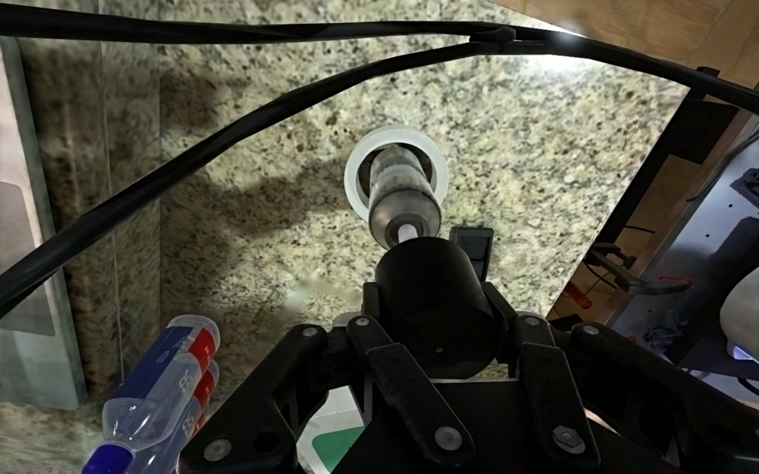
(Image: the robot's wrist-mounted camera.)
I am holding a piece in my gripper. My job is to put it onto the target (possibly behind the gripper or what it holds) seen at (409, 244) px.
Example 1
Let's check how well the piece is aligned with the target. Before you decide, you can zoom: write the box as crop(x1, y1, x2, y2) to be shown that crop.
crop(350, 230, 500, 380)
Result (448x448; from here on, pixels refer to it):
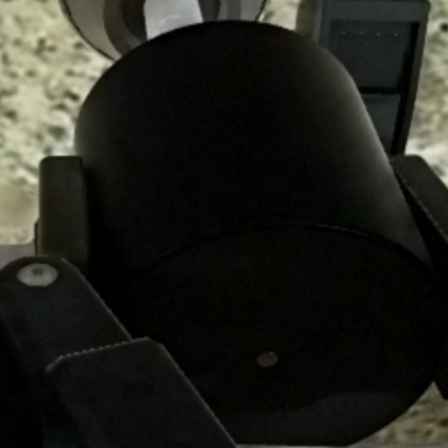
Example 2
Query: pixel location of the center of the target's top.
(177, 44)
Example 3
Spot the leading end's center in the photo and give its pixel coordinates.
(218, 140)
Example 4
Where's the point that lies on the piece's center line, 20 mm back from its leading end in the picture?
(236, 220)
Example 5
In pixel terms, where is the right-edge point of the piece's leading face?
(362, 112)
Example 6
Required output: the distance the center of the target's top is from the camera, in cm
20.9 cm
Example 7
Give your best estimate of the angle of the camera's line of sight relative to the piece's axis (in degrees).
40
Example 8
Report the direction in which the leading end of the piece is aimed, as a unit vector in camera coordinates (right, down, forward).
[-0.04, -0.54, 0.84]
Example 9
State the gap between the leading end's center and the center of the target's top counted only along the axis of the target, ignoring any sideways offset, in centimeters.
3.21
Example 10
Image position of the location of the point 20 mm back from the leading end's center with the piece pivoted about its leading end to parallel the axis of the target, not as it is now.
(233, 210)
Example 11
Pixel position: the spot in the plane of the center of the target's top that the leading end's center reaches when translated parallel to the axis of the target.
(198, 53)
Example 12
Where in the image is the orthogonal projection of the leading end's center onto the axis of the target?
(194, 130)
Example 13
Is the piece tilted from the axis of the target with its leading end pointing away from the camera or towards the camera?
Towards
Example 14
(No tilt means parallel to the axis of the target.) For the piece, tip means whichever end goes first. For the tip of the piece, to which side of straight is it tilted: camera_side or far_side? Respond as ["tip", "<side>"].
["tip", "camera_side"]
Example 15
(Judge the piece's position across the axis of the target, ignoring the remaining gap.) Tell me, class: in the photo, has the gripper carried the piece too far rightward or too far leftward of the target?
It has carried it too far rightward.
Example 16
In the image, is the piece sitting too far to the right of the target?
Yes
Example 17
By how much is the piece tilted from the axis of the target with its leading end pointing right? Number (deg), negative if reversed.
0
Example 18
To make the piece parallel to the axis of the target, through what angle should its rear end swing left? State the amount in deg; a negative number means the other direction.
0
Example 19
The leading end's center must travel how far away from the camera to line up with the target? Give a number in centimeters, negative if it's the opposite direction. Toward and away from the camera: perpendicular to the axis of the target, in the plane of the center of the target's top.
-0.32
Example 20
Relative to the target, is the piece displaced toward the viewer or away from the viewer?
Away from the viewer
